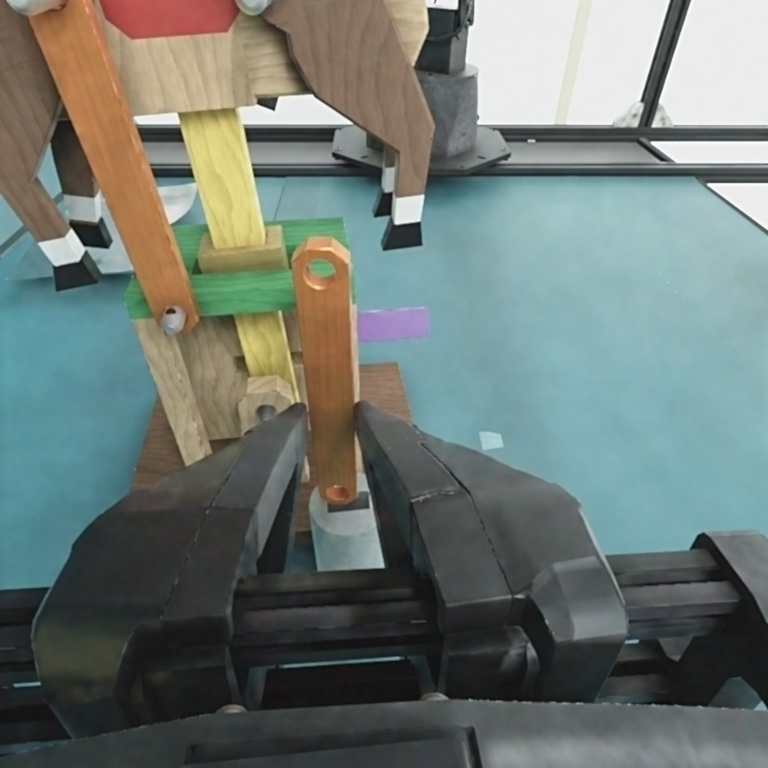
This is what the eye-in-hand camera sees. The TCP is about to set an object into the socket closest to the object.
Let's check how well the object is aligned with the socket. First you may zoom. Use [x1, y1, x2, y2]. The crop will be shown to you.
[260, 400, 430, 570]
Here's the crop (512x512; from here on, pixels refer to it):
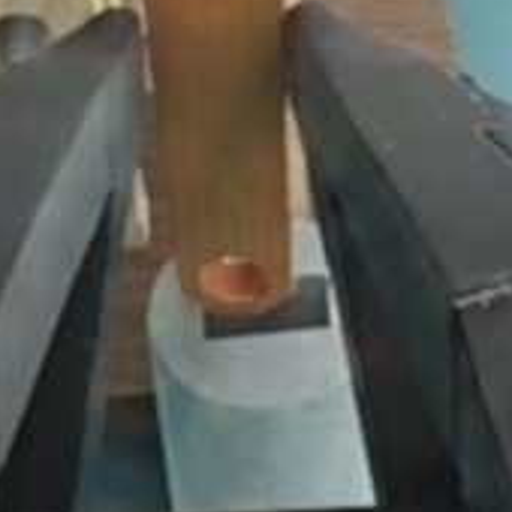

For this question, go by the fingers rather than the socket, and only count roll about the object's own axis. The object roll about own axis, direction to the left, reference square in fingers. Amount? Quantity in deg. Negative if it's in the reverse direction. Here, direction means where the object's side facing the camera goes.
4.7

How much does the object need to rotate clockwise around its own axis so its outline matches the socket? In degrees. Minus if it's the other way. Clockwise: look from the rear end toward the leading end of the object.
-7.7

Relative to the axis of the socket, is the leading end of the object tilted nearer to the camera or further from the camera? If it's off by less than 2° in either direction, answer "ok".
ok

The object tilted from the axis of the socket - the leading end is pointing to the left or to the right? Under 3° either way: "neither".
neither
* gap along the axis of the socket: 3 mm
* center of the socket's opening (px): [264, 306]
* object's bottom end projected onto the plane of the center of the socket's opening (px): [240, 310]

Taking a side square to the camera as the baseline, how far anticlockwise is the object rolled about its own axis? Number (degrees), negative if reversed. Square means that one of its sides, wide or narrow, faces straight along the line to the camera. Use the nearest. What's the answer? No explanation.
-7.7

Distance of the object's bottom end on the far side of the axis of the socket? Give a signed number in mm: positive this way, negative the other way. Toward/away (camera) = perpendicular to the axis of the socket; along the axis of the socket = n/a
0
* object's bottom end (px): [239, 294]
